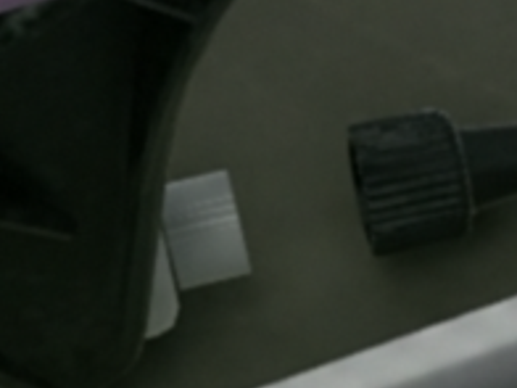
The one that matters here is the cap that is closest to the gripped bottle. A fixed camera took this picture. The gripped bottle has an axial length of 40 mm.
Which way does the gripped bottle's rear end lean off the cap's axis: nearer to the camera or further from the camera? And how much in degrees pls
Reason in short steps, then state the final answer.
If it were straight, the gripped bottle would be seen about 86° from end-on
It's seen about 90° from end-on
Its rear end leans 90 - 86 = 4° further from the camera, so its leading end points nearer to the camera
So: Further, 4°
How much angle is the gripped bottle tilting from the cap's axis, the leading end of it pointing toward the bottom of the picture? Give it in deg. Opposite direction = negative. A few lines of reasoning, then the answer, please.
Leading end at [238, 221]
10 mm back along its center line: [152, 242]
If it were straight, that would be at [152, 238]
The difference has a component of 3.3 px toward the bottom of the picture
At about 8.84 px/mm, that's 3.3 / 8.84 = 0.4 mm
Its rear end leans asin(0.4 / 10) = 2° that way, so its leading end points toward the top of the picture
So: -2
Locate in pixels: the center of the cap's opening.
[360, 191]
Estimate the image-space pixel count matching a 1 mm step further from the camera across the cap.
0.7
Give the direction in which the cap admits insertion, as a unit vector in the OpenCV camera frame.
[0.98, -0.20, 0.05]
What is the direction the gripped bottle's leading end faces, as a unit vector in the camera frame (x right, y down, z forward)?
[0.97, -0.24, -0.02]
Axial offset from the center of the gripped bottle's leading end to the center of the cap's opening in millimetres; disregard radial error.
14.8 mm
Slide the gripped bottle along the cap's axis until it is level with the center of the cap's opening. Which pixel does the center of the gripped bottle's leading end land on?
[366, 195]
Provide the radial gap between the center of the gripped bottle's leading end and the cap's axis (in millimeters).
7.8 mm
